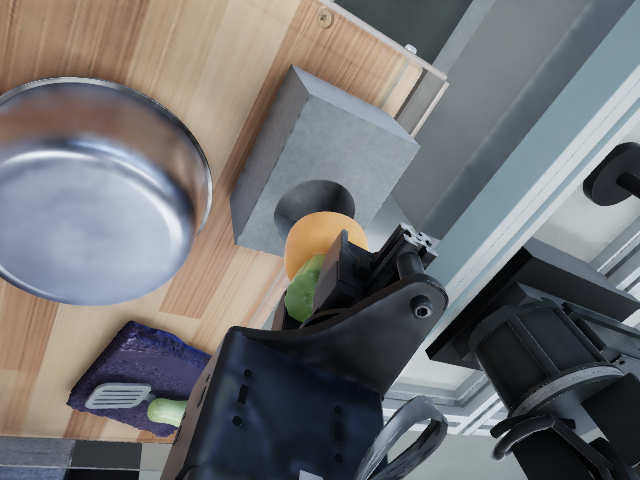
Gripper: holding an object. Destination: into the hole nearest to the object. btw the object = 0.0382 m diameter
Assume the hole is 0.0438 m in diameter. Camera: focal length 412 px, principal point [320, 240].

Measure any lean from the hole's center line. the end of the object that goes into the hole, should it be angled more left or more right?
left

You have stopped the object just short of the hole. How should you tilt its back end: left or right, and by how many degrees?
Right, 11.2°

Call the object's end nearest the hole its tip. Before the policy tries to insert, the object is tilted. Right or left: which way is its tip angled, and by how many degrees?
Right, 11.2 degrees

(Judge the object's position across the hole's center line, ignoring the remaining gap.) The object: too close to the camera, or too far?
Too close

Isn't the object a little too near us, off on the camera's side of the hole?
Yes

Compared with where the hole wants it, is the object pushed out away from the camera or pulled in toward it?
Pulled in

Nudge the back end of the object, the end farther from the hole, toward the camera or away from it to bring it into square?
Away from it

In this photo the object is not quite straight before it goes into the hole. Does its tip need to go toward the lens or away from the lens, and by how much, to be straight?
Toward the lens, 10.5°

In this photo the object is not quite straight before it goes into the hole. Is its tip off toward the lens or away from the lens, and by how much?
Away from the lens, 10.5°
